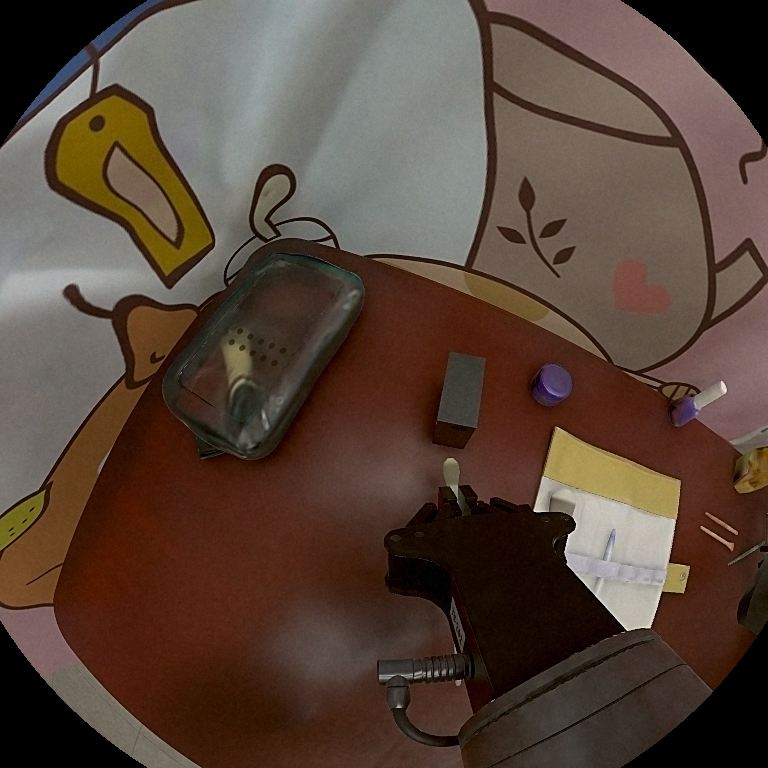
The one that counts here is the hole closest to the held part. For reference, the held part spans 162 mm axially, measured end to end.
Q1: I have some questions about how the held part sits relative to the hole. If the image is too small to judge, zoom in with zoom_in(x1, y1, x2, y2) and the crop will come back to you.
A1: zoom_in(420, 410, 520, 510)
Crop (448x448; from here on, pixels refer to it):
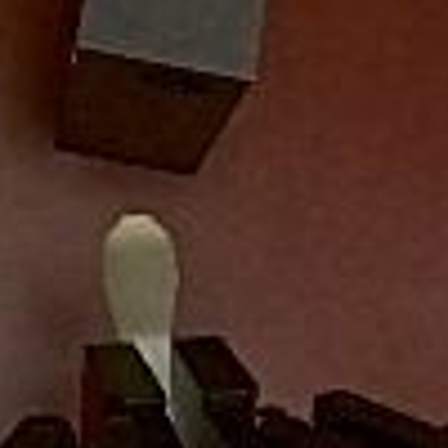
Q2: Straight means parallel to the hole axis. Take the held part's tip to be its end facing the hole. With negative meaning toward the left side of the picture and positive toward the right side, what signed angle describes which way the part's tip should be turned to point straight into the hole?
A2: +15.9°
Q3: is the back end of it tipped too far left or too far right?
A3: right
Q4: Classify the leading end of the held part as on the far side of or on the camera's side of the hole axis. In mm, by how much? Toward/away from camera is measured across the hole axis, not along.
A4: 4 mm to the far side
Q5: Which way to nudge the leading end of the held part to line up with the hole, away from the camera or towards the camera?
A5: towards
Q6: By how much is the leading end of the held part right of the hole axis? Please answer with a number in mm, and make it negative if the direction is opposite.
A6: -2
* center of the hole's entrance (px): [172, 81]
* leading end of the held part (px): [135, 217]
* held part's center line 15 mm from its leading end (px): [143, 319]
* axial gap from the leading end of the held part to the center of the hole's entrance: 20 mm
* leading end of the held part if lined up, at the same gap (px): [147, 213]
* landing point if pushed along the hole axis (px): [159, 88]
